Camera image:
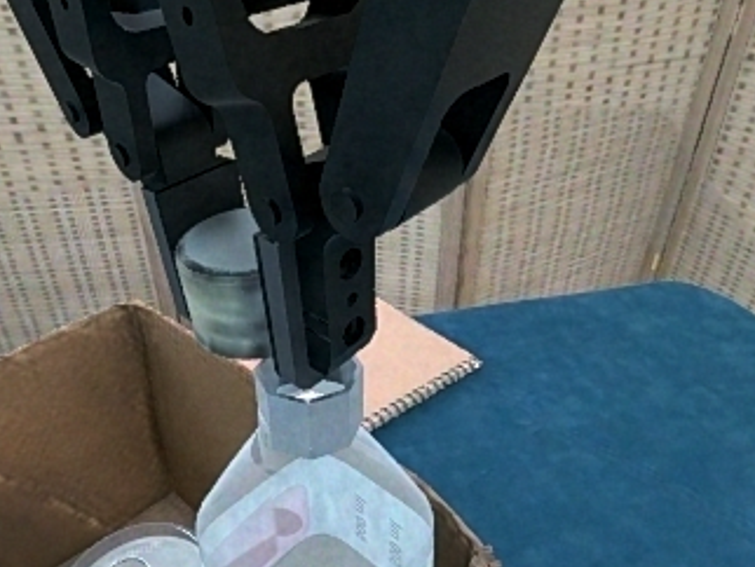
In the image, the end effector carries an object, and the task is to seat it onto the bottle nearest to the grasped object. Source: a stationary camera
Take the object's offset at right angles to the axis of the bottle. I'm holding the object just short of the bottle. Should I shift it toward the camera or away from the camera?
I should shift it toward the camera.
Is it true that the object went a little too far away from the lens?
Yes
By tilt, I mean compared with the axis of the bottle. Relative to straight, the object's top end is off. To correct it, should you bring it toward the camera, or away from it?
away
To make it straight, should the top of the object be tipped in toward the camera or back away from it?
It should be tipped 3 degrees back away from the camera.
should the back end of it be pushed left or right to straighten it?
right
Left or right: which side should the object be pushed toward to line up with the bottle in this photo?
right
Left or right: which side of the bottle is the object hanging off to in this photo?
left
